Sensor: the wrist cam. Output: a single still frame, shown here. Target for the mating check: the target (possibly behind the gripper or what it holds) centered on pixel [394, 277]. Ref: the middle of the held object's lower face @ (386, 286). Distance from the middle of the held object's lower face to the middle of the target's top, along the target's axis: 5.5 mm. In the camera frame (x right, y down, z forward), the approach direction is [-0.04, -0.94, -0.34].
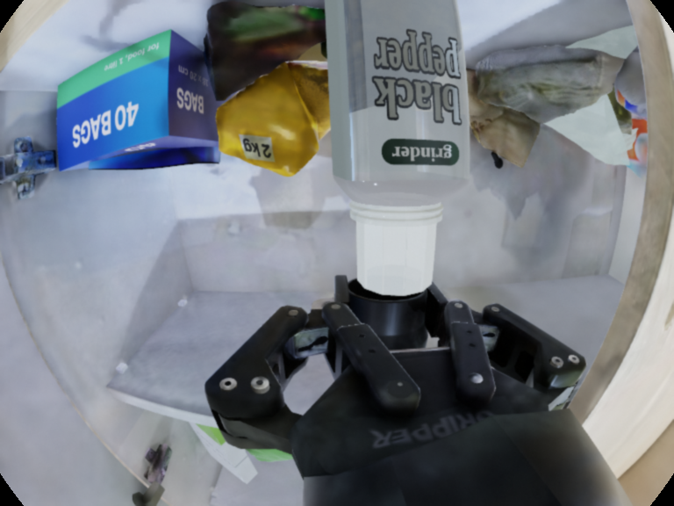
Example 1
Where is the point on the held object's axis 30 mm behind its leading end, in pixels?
(383, 333)

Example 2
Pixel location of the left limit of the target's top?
(357, 276)

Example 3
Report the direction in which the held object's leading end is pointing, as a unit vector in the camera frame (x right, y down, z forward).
[-0.01, -0.98, -0.21]

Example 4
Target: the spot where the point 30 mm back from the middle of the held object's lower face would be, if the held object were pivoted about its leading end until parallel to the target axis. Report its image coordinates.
(384, 329)

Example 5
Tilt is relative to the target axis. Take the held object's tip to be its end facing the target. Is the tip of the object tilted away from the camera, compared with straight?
Yes

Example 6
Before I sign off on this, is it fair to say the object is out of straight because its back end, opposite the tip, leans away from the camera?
No
